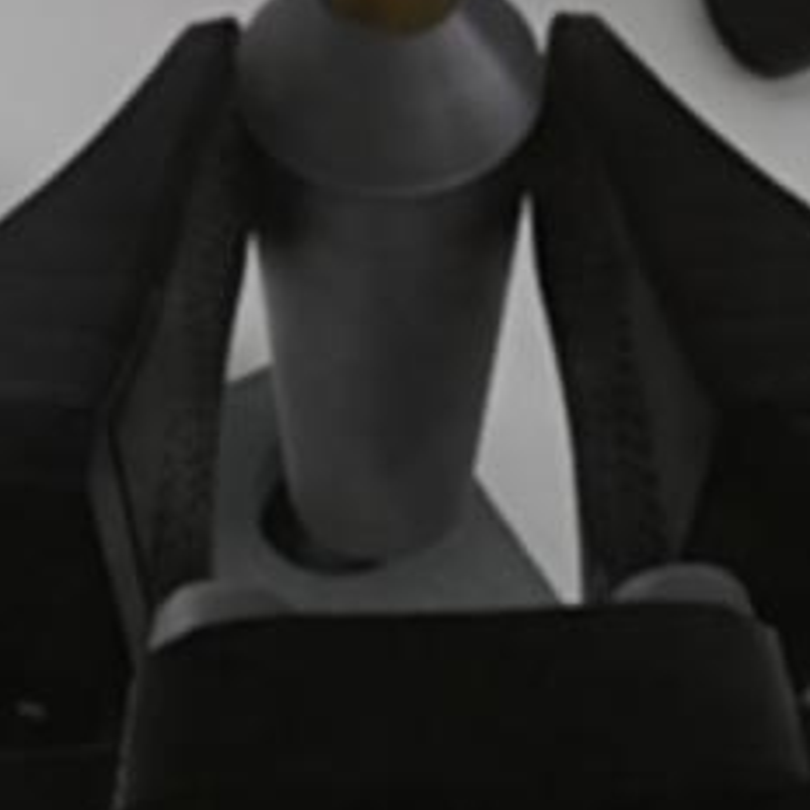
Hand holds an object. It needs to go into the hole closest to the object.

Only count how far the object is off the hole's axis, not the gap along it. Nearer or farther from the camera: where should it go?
farther
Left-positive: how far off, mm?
-6.6 mm
